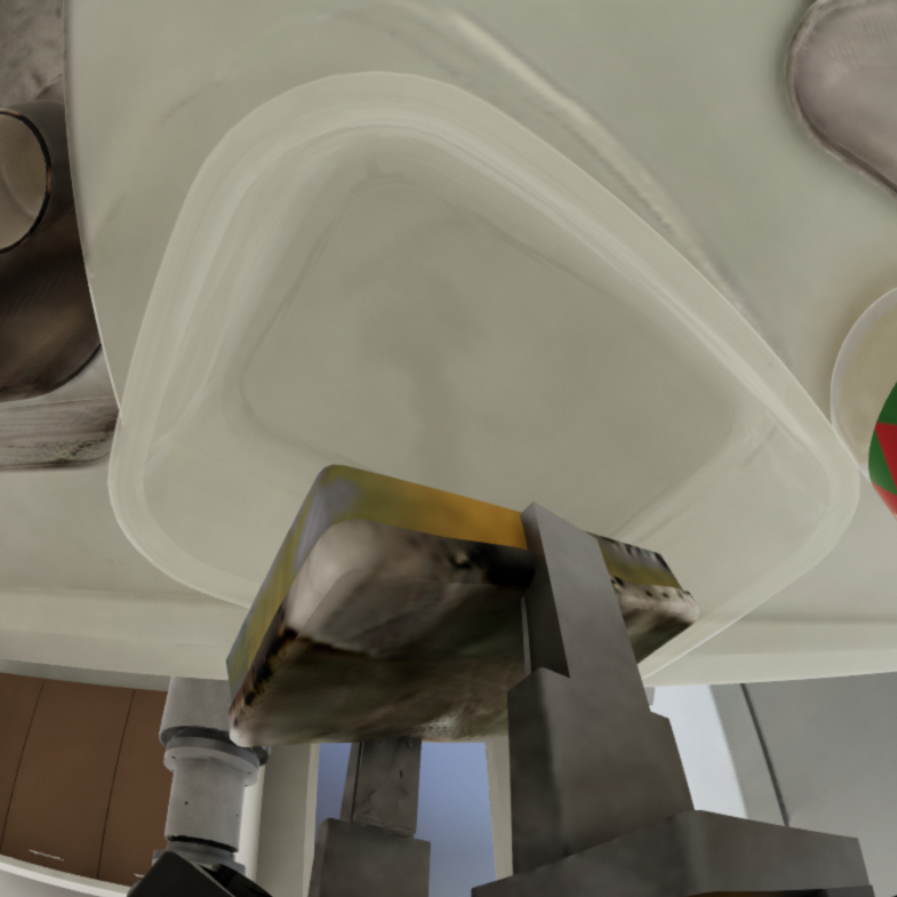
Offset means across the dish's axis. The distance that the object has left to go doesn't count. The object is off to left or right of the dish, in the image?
Left

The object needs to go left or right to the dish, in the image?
Right

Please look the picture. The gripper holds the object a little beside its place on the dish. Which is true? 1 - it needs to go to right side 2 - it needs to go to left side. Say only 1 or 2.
1

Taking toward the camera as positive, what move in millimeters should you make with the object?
9.7 mm

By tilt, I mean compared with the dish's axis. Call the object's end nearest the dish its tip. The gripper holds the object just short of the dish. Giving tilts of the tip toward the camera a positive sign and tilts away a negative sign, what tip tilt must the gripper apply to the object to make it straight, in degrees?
-7°

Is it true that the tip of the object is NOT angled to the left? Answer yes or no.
no

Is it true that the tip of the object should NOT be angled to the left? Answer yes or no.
yes

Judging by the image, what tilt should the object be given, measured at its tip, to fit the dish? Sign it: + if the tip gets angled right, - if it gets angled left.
13°
